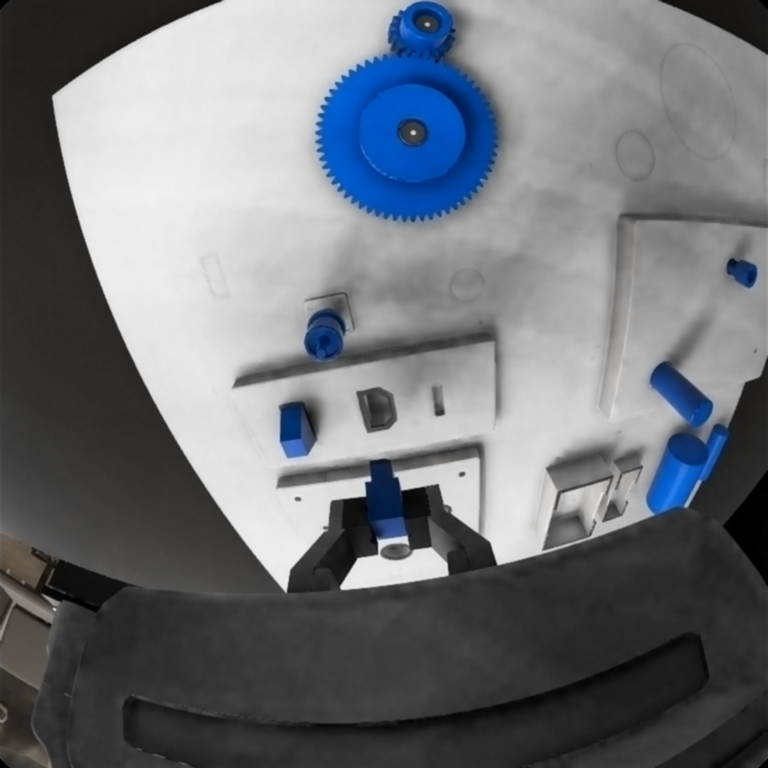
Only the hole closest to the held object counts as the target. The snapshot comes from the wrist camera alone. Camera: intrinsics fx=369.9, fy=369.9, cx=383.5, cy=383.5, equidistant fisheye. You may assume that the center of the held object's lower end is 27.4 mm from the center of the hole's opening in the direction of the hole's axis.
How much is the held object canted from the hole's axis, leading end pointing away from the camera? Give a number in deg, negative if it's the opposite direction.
-15
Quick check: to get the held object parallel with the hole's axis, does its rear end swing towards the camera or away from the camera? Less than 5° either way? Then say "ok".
Towards
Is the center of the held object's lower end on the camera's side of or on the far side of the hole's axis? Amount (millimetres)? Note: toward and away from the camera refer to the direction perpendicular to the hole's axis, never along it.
9.4 mm to the far side
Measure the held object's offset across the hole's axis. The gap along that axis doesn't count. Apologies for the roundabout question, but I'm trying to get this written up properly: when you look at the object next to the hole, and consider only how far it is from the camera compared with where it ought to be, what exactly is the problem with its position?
It's too far from the camera
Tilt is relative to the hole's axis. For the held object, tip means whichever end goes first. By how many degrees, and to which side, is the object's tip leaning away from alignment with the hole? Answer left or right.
2 degrees, left
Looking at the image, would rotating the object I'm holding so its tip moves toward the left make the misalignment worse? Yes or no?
Yes
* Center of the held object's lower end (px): (383, 469)
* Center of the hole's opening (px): (378, 410)
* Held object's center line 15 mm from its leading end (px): (386, 502)
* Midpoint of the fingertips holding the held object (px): (387, 502)
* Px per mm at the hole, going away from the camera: 1.8
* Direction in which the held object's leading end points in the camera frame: [-0.10, -0.73, 0.68]
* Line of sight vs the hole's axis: 36°
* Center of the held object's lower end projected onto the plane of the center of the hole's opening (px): (379, 426)
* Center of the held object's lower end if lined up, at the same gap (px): (381, 452)
